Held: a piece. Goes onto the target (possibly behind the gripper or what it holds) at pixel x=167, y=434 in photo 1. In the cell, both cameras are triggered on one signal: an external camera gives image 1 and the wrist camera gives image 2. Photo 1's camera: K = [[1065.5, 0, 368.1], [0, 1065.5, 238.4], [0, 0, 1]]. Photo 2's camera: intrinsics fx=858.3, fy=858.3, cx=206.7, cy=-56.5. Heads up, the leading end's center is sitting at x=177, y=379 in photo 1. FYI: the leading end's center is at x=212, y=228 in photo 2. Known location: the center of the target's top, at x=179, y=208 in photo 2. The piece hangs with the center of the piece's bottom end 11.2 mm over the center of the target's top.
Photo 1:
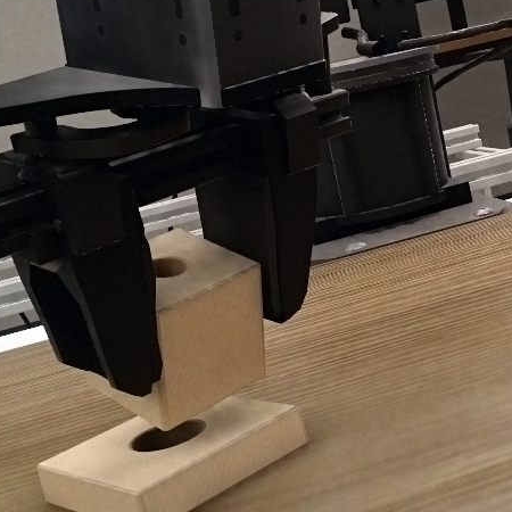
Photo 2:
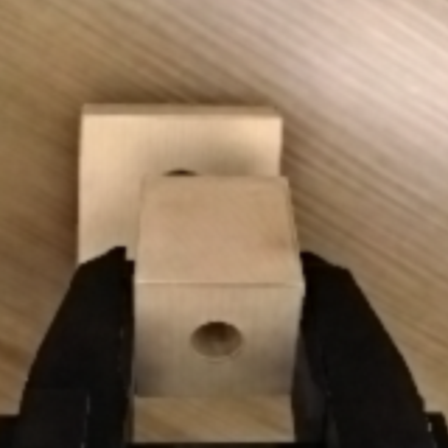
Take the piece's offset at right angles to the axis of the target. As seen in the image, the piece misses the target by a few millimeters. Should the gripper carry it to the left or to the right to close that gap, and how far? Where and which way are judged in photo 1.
To the left, 5.5 mm
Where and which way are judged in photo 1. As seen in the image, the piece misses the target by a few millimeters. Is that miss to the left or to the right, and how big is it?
To the right, 5.5 mm
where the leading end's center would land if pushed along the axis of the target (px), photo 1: x=189, y=423
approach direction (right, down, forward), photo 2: [-0.08, -0.10, 0.99]
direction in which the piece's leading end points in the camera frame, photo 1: [0.00, 0.90, 0.43]
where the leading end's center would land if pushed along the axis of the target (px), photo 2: x=208, y=207
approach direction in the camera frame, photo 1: [0.21, 0.96, 0.19]
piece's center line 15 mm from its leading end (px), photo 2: x=214, y=282
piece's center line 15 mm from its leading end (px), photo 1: x=172, y=323
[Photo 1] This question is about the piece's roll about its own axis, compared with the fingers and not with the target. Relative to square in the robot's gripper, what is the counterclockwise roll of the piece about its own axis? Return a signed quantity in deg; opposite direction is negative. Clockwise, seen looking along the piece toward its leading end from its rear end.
0
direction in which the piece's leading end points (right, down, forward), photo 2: [-0.02, -0.42, 0.91]
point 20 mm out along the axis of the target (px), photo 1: x=145, y=353
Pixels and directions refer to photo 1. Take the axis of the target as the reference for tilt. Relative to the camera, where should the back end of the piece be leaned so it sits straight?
Away from the camera
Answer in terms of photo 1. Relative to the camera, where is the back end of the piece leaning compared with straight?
Toward the camera
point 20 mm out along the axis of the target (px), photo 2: x=184, y=247
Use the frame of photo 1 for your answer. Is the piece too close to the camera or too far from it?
Too far
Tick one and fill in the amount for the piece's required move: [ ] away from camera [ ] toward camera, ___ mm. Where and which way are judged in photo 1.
Toward camera, 3.5 mm
